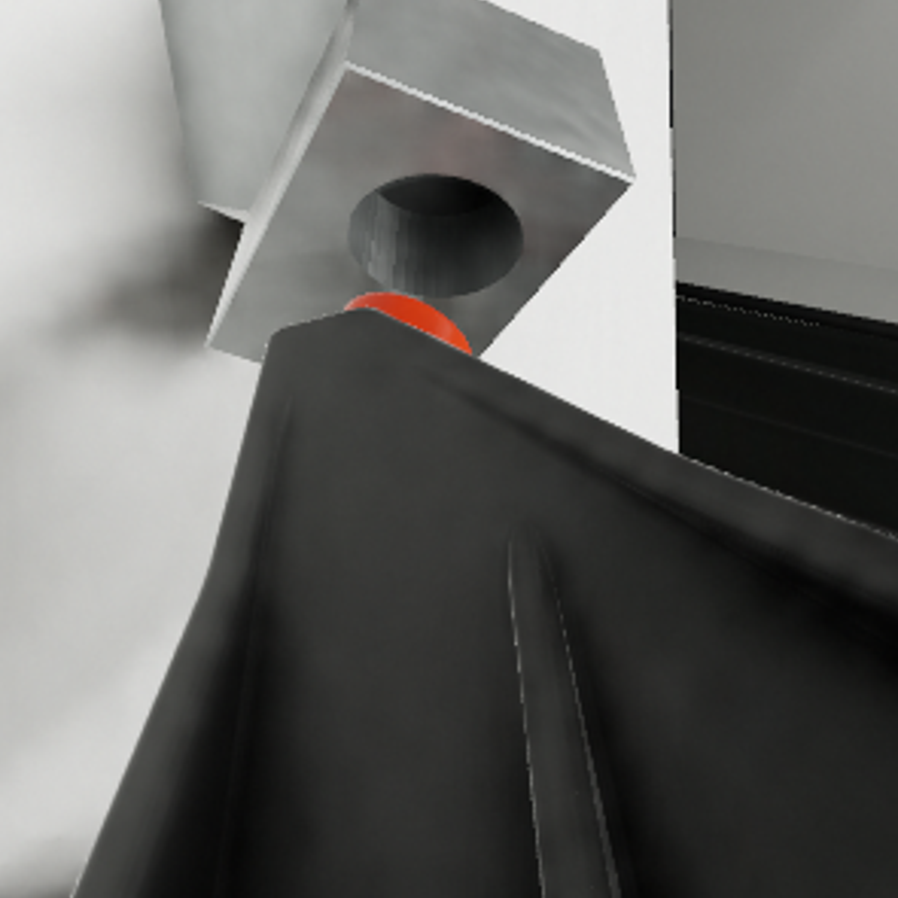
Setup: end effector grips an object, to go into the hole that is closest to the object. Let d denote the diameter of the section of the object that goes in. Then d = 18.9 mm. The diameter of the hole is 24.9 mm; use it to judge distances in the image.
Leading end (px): [407, 340]
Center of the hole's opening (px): [434, 240]
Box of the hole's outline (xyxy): [346, 174, 523, 297]
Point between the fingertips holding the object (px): [353, 377]
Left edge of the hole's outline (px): [346, 234]
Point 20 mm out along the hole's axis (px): [429, 365]
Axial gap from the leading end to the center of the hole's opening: 17.8 mm
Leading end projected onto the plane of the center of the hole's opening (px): [414, 232]
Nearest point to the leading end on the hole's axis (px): [430, 349]

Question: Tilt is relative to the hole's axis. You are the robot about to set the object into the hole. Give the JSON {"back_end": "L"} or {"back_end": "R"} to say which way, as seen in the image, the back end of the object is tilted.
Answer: {"back_end": "L"}

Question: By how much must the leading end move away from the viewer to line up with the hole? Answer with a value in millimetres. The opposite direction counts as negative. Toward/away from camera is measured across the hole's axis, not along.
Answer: 1.3

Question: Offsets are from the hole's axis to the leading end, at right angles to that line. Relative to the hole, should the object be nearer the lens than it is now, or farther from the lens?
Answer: Farther
